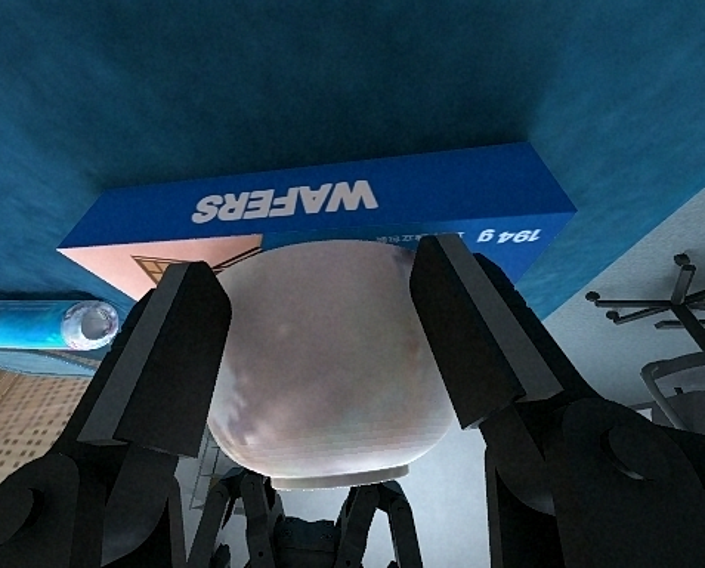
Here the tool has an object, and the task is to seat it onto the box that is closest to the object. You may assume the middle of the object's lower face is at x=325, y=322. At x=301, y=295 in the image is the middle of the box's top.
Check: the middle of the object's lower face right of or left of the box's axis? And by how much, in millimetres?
13.5 mm right
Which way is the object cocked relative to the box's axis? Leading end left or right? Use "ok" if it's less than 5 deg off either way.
left
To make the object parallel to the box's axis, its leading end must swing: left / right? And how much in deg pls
8 deg right
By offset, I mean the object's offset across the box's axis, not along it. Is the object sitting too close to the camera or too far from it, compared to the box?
Too close
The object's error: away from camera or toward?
Toward the camera.
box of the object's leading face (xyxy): [194, 240, 451, 359]
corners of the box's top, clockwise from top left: x=53, y=248, x=582, y=208, x=480, y=329, x=184, y=331
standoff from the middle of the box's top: 18.7 mm
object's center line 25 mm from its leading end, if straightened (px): x=321, y=375
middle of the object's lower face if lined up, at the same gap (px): x=297, y=326
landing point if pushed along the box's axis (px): x=327, y=289
